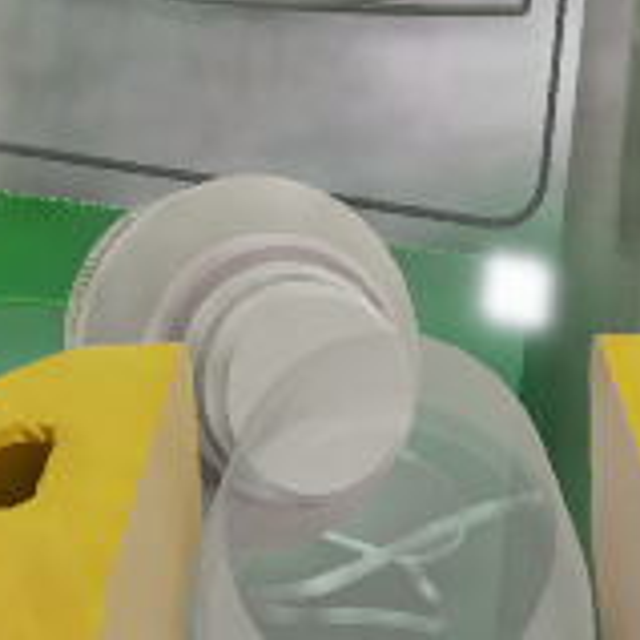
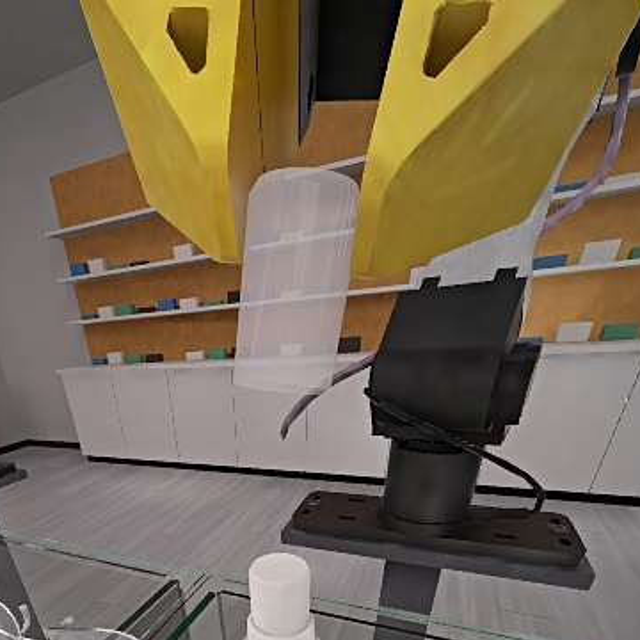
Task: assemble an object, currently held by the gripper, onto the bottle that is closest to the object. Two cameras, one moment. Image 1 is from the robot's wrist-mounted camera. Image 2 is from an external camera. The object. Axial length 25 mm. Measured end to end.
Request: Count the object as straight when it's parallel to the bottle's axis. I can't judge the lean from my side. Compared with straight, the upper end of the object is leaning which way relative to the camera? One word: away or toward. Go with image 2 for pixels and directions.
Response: away
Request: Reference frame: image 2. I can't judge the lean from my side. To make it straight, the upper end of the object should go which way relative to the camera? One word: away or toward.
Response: toward
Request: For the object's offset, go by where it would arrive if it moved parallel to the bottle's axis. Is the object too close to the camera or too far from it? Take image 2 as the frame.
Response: Too far
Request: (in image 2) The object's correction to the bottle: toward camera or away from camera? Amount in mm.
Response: Toward camera, 3.6 mm.
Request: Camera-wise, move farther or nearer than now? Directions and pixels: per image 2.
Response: Nearer
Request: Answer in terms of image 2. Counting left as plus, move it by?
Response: 0.6 mm
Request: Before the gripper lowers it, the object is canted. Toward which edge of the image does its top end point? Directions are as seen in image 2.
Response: Right
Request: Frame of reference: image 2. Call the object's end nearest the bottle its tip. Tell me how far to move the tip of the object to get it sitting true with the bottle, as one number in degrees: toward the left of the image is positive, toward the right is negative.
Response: -9°
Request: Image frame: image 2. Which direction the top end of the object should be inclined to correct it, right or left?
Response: It should be inclined to the left.
